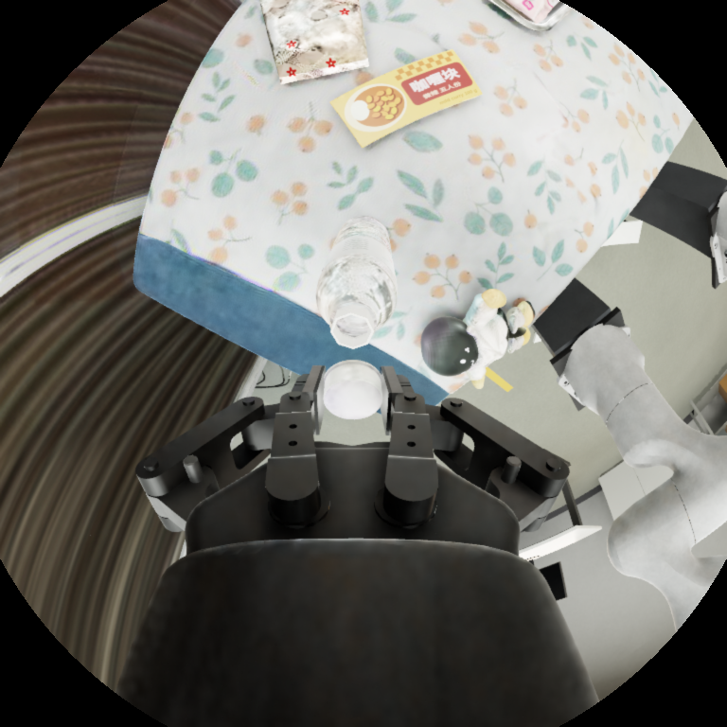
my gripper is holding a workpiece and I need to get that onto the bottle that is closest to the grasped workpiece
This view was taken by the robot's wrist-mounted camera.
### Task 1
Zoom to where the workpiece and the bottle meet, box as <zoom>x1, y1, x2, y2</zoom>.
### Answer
<zoom>300, 290, 430, 420</zoom>
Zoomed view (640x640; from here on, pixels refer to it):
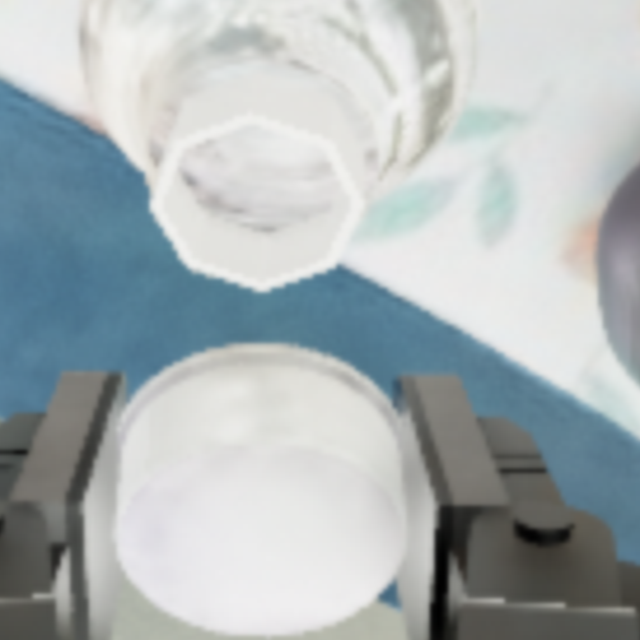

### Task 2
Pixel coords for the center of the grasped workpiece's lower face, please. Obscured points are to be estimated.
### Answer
(260, 454)

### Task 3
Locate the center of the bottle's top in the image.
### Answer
(256, 205)

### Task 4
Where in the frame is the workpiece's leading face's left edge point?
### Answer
(115, 445)

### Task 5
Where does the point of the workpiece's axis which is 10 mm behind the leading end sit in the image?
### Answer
(260, 520)

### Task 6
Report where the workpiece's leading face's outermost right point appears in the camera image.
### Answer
(404, 462)

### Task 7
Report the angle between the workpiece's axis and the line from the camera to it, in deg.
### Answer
43 degrees

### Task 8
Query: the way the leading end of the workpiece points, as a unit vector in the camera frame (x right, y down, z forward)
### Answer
[-0.03, -0.64, 0.77]

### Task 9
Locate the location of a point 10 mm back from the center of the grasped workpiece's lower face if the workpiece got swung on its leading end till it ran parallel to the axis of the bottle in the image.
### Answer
(254, 520)

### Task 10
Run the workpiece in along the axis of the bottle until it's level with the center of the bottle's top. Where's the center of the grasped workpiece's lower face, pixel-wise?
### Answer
(275, 285)

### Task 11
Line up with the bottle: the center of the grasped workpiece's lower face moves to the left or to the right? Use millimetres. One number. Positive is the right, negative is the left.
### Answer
-3

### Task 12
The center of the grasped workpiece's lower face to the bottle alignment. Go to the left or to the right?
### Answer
left

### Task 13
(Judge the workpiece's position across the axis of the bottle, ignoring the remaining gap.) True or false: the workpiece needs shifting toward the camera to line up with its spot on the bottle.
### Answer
True
